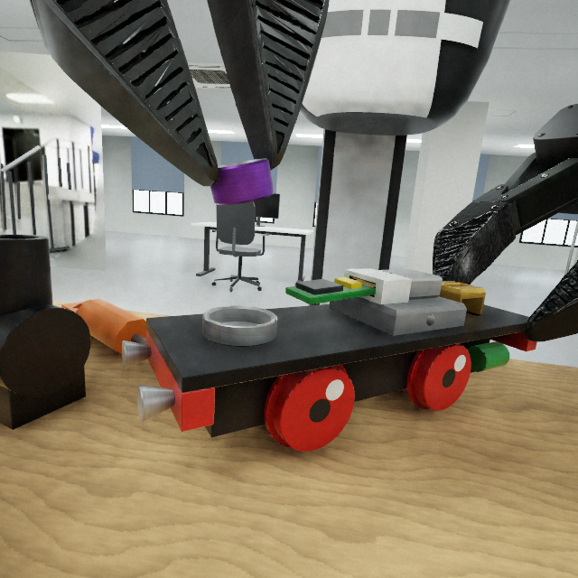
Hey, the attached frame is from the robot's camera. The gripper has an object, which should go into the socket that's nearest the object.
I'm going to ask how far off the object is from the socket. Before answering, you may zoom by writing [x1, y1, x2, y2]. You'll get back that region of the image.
[90, 140, 360, 410]
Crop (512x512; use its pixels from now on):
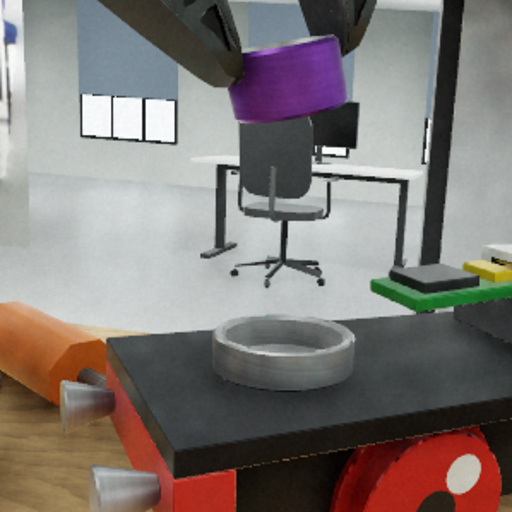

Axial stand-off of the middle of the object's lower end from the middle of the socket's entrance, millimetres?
35.4 mm

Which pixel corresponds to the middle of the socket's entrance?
(285, 332)

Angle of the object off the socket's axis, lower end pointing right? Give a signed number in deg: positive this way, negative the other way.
14

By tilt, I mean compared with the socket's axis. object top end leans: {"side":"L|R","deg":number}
{"side":"L","deg":14}

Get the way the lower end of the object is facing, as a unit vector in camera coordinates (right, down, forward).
[0.16, 0.91, 0.38]

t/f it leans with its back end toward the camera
true

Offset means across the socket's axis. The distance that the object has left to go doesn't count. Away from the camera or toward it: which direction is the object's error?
Away from the camera.

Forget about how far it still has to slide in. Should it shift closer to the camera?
Yes

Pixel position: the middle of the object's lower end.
(292, 111)

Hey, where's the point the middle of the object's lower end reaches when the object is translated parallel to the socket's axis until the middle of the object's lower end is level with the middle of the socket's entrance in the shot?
(282, 328)

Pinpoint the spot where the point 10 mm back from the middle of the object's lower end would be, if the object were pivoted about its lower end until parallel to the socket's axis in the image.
(295, 44)

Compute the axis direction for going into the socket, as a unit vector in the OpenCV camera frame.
[-0.07, 0.97, 0.21]
